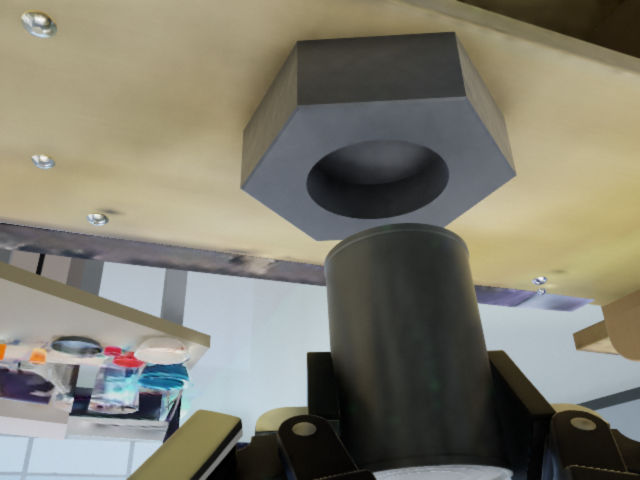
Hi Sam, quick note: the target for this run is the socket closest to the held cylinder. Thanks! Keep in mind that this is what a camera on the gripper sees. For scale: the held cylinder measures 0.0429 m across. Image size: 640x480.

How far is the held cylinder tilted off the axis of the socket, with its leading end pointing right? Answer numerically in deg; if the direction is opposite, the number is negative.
-2.0

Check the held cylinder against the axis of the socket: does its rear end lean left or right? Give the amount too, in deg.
2.0 deg right

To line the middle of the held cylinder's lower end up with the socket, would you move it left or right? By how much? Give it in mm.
3.6 mm left

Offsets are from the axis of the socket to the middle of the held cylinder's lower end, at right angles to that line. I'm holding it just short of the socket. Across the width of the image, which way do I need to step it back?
To the left.

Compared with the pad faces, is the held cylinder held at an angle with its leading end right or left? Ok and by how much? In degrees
0.4 deg left

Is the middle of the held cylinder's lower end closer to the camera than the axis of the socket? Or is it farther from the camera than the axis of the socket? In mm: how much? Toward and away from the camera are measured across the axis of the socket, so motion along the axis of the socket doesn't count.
3.1 mm farther

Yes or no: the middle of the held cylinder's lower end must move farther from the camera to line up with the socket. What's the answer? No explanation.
No

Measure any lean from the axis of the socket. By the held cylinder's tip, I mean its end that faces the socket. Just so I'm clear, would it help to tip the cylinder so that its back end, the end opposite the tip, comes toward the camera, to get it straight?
No

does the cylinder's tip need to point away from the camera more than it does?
no

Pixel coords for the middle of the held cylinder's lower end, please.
(395, 262)

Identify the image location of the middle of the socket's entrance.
(377, 183)

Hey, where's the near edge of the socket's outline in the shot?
(372, 140)

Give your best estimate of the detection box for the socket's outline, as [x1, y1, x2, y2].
[306, 139, 448, 218]

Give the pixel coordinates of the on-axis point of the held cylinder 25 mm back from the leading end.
(405, 340)

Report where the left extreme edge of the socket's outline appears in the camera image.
(307, 190)

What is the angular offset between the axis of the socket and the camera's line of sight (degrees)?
56.8

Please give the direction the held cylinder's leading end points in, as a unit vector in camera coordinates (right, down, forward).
[-0.04, -0.85, 0.52]

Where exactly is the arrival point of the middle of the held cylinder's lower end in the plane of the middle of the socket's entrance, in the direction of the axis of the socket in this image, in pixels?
(388, 187)
